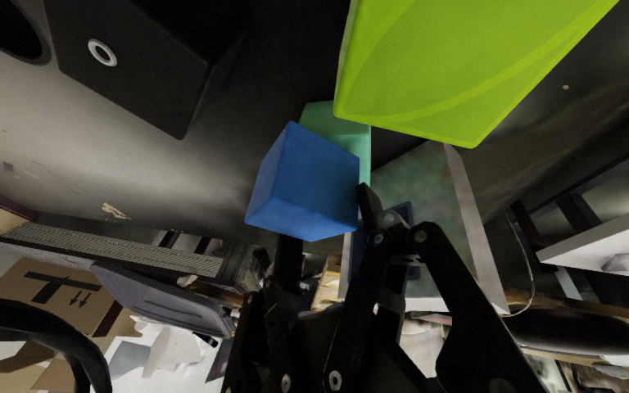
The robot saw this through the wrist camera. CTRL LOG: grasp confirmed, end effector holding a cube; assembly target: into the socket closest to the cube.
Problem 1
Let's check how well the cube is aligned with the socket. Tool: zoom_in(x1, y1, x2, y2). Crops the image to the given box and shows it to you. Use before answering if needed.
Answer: zoom_in(200, 80, 480, 360)
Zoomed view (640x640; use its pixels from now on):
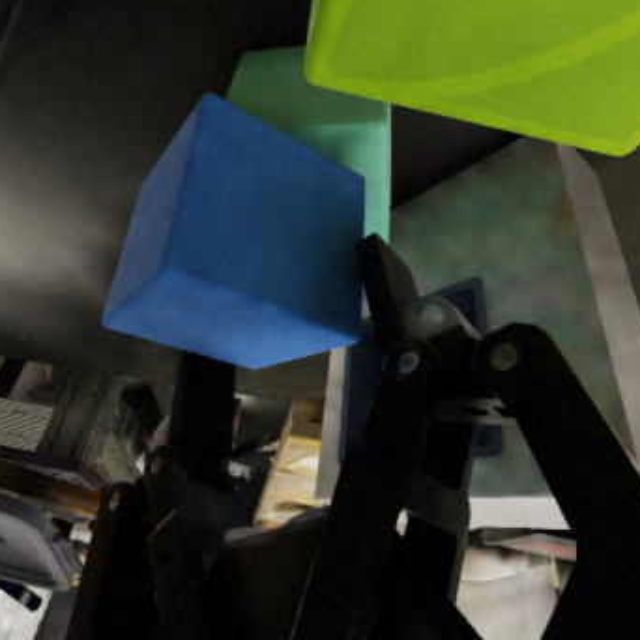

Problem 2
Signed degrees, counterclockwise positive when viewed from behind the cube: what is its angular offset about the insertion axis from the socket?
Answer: -6

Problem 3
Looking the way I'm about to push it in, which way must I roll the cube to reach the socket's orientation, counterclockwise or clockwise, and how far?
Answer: Counterclockwise, 6°.

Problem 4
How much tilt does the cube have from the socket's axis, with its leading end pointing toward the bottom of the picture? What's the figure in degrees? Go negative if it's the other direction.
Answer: -9

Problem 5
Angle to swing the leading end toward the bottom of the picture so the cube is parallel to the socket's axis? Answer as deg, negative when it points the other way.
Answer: 9

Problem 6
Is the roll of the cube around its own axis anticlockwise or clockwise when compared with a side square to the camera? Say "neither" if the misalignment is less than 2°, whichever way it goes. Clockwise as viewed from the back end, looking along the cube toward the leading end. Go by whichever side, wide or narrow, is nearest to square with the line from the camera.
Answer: anticlockwise

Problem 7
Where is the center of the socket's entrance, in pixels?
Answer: [407, 374]

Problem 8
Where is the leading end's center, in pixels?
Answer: [308, 280]

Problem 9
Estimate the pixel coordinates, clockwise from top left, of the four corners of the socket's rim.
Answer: [353, 328], [476, 283], [490, 444], [341, 458]

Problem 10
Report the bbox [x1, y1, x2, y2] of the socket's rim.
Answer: [341, 283, 490, 458]

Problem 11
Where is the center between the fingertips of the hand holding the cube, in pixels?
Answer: [285, 290]

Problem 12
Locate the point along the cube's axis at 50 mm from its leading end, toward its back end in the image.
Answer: [171, 227]

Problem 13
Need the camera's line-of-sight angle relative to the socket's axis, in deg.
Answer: 45°

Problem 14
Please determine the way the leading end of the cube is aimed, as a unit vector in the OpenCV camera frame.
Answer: [0.85, 0.33, 0.41]

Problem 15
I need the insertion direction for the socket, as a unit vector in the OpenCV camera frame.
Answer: [0.78, 0.47, 0.41]

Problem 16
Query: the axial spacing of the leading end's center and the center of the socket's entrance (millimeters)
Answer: 59.8 mm

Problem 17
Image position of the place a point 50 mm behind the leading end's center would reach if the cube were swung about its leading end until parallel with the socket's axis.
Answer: [183, 203]

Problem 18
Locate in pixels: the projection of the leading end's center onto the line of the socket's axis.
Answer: [292, 308]

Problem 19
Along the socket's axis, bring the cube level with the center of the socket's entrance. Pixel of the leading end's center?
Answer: [420, 349]
